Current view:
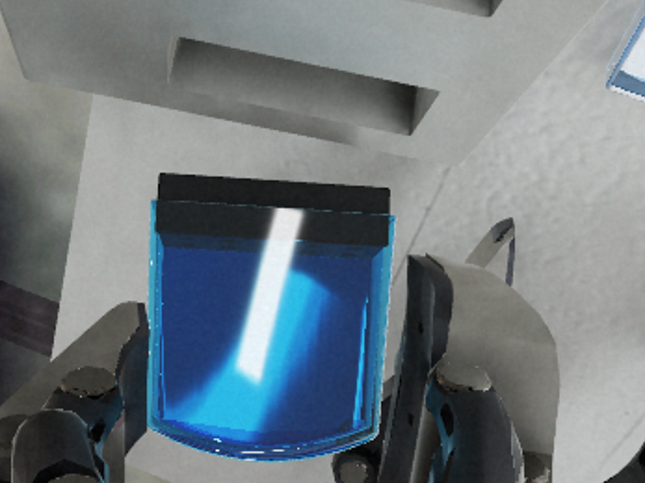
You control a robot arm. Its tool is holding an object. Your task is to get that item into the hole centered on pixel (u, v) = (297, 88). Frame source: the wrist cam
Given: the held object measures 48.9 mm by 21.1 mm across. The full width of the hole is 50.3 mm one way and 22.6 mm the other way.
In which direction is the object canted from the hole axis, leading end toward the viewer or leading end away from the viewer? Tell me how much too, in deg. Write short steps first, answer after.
If it were straight, the object would be seen about 71° from end-on
It's seen about 76° from end-on
Its tail end leans 76 - 71 = 5° away from the viewer, so its leading end points toward the viewer
Answer: 5° toward
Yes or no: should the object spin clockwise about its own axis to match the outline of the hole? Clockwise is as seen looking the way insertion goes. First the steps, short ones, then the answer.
Across its leading end, its midline runs from (161, 180) to (383, 195)
Matched to the hole, that would run from (161, 179) to (382, 195)
So it's rolled about 2° anticlockwise
Answer: yes
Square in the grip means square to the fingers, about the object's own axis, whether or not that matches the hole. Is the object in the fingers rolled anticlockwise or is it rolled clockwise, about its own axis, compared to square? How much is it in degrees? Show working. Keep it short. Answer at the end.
Across its leading end, its midline runs from (161, 180) to (383, 195)
Square in the fingers, that would run from (161, 181) to (383, 194)
So it's rolled about 2° clockwise
Answer: 2° clockwise
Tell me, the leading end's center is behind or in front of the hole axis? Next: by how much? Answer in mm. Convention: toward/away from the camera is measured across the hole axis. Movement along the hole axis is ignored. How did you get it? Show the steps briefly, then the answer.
Leading end at (273, 187), hole at (297, 88)
Gap along the axis ≈ 13.2 mm
Pushed straight in, it lands at (283, 130)
Its miss has a component of 43.0 px away from the viewer
Scale that way ≈ 2.01 px/mm
Offset = 43.0 / 2.01 = 21.4 mm
Answer: 21.4 mm behind
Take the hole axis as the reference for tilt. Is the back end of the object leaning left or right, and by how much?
Right, 7°
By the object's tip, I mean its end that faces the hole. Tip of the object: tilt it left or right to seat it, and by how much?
Right by 7°
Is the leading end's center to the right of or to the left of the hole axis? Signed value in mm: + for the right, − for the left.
-1.3
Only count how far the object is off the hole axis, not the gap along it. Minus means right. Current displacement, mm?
1.3 mm
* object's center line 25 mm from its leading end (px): (266, 306)
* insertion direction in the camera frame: [0.16, -0.95, 0.28]
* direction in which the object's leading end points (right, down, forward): [0.05, -0.98, 0.19]
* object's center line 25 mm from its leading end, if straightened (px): (252, 303)
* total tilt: 9°
